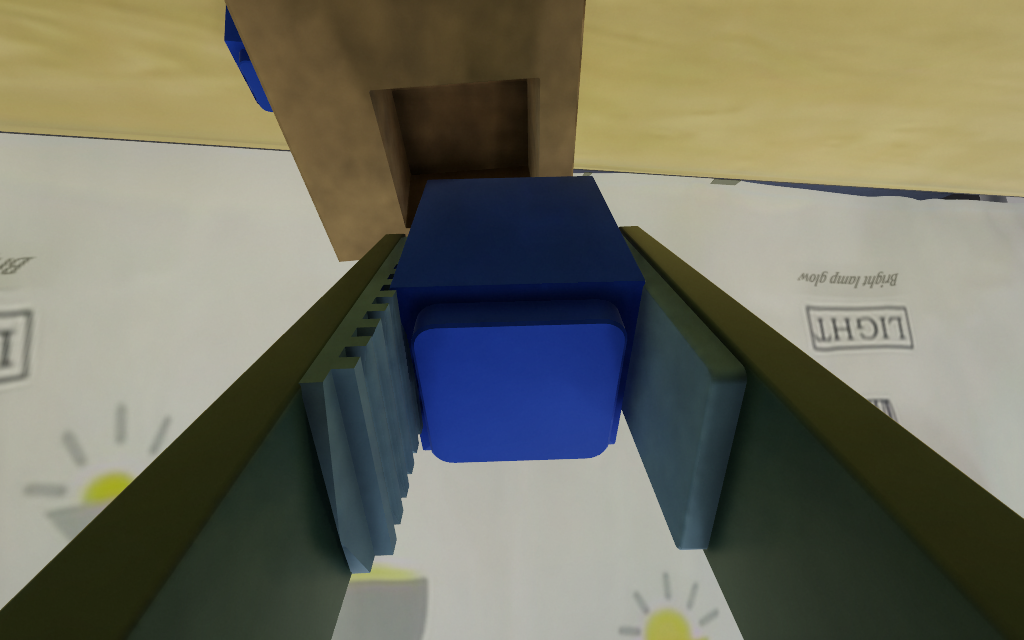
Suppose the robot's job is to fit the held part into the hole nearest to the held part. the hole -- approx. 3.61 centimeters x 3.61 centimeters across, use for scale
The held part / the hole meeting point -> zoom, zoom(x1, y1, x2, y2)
zoom(190, 30, 780, 620)
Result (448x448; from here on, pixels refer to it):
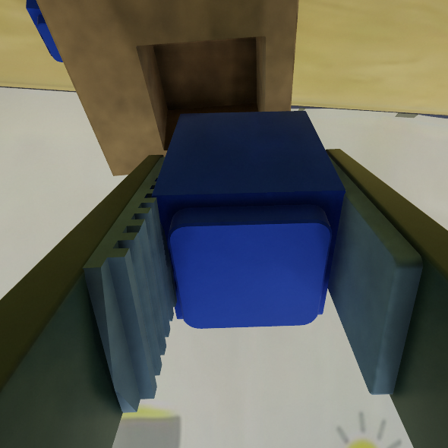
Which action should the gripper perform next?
Tilt the held part's tail end 3 deg to the right and 13 deg further from the camera, pivoting on its leading end. Roll it 2 deg anticlockwise, as seen from its tail end. Shift the held part 8.8 mm to the left and 6.0 mm nearer to the camera. Then guide it straight in.
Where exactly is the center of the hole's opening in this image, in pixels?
(208, 100)
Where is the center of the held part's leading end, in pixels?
(244, 168)
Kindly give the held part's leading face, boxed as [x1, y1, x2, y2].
[179, 110, 306, 216]
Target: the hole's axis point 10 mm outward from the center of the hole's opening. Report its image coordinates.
(209, 118)
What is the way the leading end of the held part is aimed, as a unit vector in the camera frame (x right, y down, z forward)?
[-0.03, -0.59, 0.80]
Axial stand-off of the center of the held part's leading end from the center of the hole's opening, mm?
26.7 mm
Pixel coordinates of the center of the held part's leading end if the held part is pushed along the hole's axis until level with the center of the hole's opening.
(237, 114)
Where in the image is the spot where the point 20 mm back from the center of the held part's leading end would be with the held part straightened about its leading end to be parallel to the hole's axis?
(251, 222)
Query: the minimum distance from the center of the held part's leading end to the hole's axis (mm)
10.6
